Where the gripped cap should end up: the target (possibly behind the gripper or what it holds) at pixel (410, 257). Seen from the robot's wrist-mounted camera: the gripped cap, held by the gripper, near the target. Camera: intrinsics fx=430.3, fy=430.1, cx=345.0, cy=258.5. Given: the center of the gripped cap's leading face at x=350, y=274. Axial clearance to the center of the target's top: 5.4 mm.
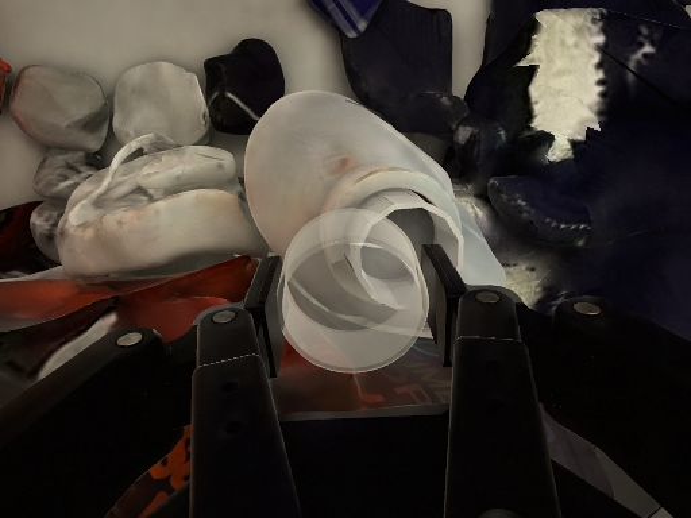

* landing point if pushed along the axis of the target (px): x=349, y=269

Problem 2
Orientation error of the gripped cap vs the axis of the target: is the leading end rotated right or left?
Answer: right

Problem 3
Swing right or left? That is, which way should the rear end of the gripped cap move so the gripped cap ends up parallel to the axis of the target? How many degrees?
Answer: right, 5°
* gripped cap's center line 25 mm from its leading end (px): x=353, y=309
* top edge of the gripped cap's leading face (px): x=351, y=208
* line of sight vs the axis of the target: 22°

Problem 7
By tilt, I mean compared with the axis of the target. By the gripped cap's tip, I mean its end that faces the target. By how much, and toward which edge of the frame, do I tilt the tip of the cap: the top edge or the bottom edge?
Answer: 5° toward the bottom edge

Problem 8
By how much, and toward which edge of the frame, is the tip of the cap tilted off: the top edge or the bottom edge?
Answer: 5° toward the top edge

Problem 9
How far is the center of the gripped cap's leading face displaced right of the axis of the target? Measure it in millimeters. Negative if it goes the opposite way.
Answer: -22

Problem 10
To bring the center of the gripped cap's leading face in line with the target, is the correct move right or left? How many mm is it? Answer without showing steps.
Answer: right, 22 mm

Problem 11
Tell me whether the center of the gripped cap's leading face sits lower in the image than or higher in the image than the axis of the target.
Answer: lower

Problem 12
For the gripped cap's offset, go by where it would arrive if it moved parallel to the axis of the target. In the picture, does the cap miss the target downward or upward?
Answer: It misses downward in the picture.
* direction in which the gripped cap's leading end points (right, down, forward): [-0.02, -0.37, 0.93]
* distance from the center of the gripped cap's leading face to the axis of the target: 22 mm
